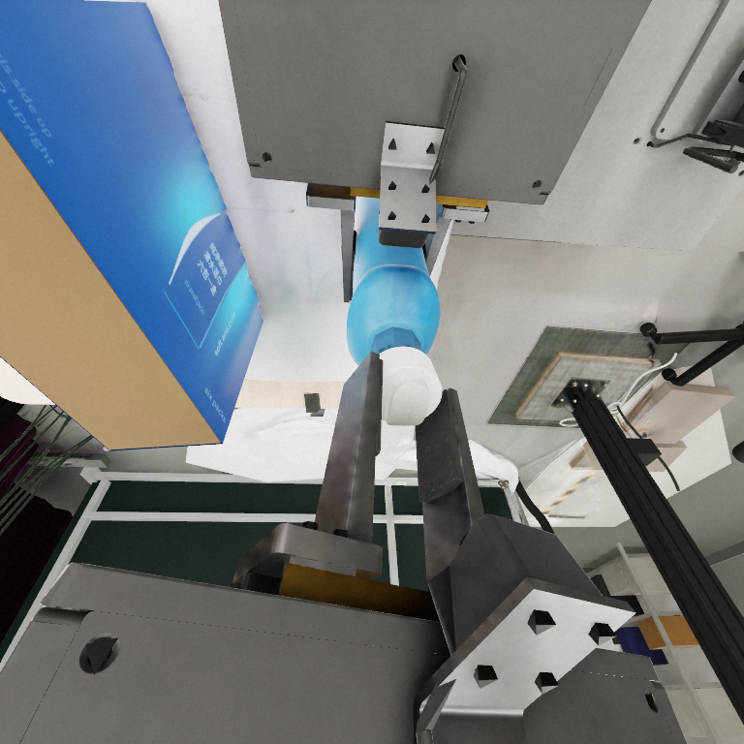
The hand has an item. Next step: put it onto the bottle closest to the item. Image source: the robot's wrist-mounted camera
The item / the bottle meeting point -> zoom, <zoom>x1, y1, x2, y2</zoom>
<zoom>300, 280, 470, 450</zoom>
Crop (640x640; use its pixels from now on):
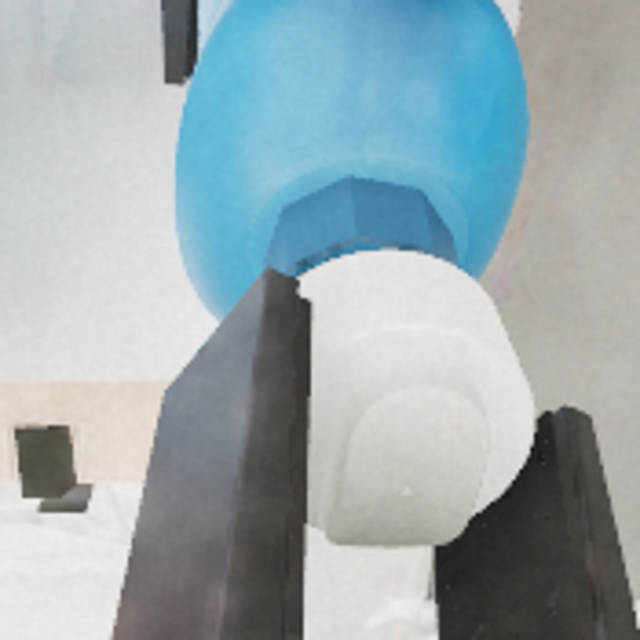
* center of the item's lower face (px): (376, 358)
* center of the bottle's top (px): (365, 309)
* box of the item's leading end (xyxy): [249, 250, 503, 455]
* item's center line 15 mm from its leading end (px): (394, 435)
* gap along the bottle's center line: 14.8 mm
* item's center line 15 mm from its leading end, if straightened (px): (388, 452)
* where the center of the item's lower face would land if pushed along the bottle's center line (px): (366, 278)
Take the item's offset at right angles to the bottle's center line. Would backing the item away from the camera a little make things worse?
No
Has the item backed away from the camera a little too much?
No
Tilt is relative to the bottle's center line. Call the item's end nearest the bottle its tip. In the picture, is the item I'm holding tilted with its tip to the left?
Yes
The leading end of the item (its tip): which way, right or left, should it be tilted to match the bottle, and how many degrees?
Right, 3°
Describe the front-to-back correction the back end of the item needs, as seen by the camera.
Leaning away from the camera
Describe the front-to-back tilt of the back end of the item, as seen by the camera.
Leaning toward the camera
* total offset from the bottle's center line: 5.7 mm
